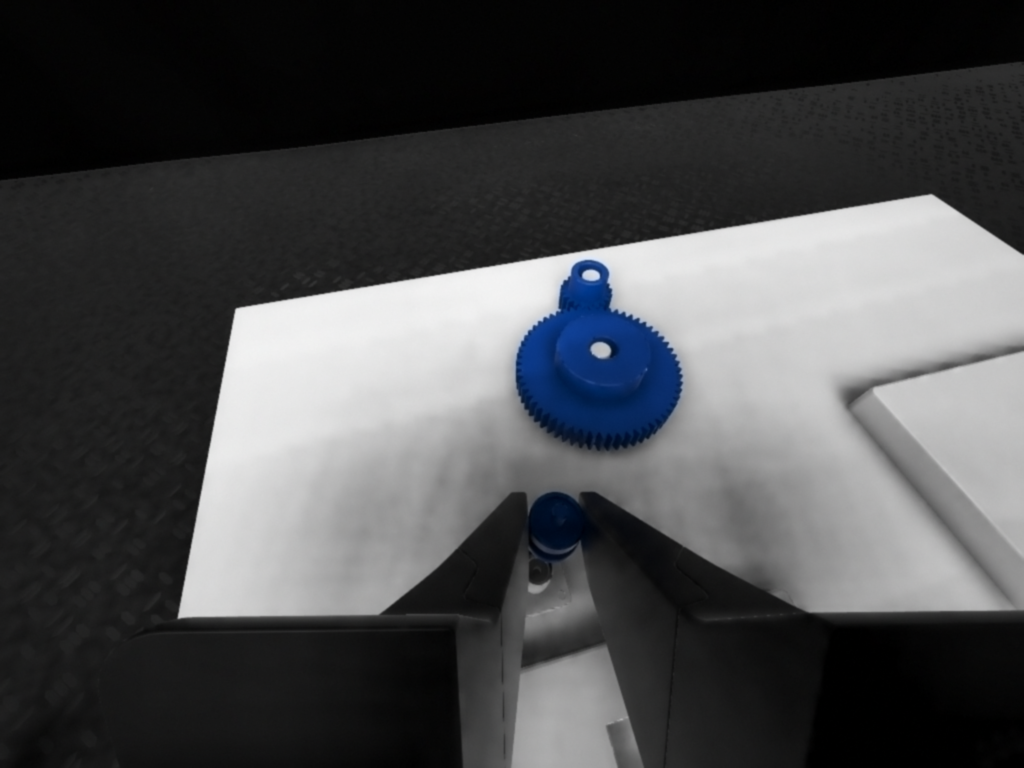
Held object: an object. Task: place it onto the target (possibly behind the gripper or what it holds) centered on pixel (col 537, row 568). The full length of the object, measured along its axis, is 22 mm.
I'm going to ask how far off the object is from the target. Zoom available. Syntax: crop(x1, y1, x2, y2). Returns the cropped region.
crop(470, 470, 620, 620)
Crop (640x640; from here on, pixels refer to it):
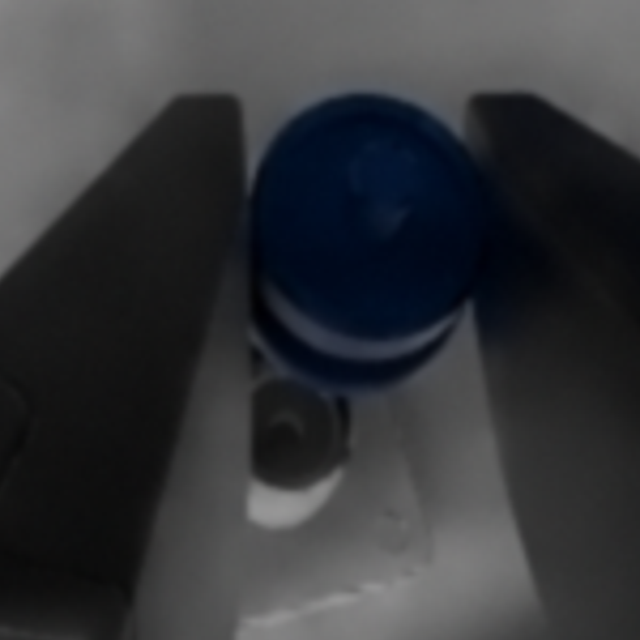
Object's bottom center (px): (346, 272)
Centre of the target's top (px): (288, 421)
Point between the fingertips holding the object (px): (332, 178)
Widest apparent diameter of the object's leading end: 246 px
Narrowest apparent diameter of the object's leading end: 228 px
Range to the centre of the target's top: 11.6 cm
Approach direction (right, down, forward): [0.00, 0.56, 0.83]
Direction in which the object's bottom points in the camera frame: [-0.01, 0.54, 0.84]
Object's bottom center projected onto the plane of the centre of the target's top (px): (343, 281)
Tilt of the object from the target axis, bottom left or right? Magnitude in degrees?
0.3° left
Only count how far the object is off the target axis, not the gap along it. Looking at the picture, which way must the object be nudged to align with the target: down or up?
Down
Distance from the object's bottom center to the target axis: 9 mm
